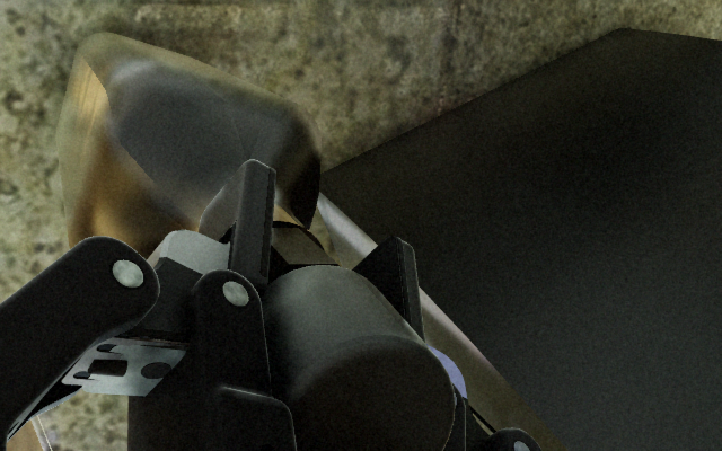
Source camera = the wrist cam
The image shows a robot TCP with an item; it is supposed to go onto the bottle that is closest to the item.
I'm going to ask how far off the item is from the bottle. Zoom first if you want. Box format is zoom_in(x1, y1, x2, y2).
zoom_in(180, 201, 430, 451)
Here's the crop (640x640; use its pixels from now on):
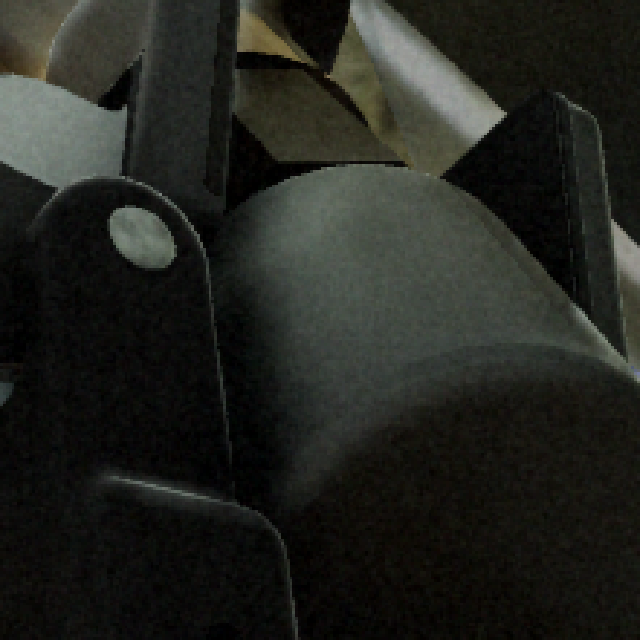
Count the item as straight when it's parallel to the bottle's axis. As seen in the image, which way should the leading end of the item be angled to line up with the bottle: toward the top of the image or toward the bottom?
bottom
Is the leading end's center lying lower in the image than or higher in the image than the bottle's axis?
lower
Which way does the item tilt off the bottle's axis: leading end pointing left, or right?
right
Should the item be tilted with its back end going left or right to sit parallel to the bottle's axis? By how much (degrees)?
right, 3 degrees
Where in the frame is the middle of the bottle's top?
(326, 308)
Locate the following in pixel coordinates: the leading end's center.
(340, 347)
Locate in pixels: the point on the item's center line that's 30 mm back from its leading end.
(467, 560)
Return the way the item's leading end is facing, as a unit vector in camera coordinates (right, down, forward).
[-0.32, -0.31, 0.89]
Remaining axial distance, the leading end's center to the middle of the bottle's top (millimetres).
2 mm
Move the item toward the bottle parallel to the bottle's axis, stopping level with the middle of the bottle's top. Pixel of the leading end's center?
(332, 337)
